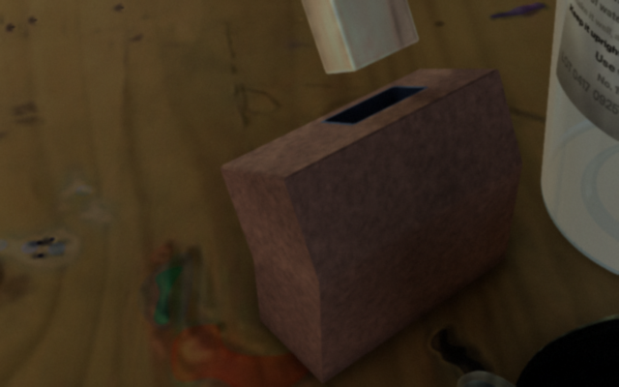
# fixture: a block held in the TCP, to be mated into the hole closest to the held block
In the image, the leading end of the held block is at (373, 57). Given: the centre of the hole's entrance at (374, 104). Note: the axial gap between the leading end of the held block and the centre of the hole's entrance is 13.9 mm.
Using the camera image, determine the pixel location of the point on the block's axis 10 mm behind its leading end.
(362, 23)

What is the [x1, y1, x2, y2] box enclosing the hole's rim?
[323, 87, 425, 123]

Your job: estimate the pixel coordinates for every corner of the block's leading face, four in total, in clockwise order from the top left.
(325, 75), (389, 45), (420, 40), (354, 72)

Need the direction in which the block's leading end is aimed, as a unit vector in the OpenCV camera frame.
[0.32, 0.91, 0.27]

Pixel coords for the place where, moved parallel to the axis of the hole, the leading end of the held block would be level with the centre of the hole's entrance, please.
(386, 104)

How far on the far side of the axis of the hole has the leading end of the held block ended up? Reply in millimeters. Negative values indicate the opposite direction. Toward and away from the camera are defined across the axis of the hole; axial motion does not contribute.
-3.6

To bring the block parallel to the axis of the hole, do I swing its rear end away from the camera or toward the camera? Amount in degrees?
Toward, 2°

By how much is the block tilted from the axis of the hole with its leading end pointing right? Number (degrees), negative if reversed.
+1

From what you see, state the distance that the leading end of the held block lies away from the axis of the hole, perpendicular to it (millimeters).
5.0 mm
